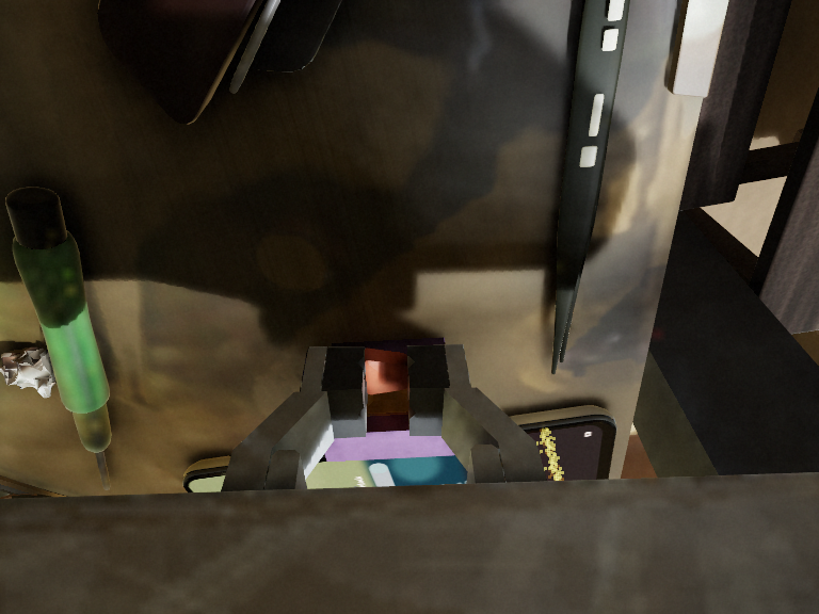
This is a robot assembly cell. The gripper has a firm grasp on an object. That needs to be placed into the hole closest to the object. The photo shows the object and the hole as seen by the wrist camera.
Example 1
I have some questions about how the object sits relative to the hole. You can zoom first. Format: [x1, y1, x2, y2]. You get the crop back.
[300, 320, 440, 460]
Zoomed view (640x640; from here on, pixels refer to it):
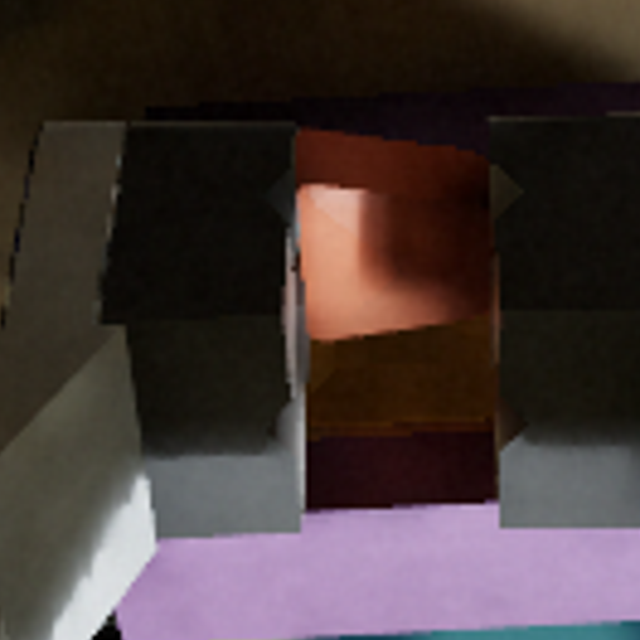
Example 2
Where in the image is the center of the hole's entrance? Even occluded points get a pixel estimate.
(433, 346)
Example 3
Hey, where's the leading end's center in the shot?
(399, 302)
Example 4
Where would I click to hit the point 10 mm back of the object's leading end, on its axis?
(385, 190)
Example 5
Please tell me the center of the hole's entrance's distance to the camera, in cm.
14.2 cm
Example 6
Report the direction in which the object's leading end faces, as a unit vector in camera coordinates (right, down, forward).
[0.06, 0.75, 0.65]
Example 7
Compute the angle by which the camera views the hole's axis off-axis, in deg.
39
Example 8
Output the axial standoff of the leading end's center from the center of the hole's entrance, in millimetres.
2.3
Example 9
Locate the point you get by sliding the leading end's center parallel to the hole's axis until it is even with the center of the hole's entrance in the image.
(402, 325)
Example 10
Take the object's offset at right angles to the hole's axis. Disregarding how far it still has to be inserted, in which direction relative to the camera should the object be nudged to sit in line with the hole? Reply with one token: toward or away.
toward
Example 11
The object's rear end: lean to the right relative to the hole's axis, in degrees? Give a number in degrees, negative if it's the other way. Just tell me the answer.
-1
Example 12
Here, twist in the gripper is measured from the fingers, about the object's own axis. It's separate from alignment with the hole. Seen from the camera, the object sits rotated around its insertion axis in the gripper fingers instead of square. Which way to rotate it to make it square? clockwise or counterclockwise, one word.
clockwise
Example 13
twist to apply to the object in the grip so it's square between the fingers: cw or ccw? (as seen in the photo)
cw
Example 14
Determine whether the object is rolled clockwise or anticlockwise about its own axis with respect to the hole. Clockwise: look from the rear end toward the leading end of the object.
Anticlockwise
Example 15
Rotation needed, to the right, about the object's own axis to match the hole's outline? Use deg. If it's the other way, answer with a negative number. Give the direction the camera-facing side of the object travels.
-7
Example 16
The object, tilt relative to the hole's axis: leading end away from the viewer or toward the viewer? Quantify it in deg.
1° toward
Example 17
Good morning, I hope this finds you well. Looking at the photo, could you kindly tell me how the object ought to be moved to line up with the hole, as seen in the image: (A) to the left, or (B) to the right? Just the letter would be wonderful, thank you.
B
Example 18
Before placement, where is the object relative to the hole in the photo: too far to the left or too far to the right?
It's too far to the left.
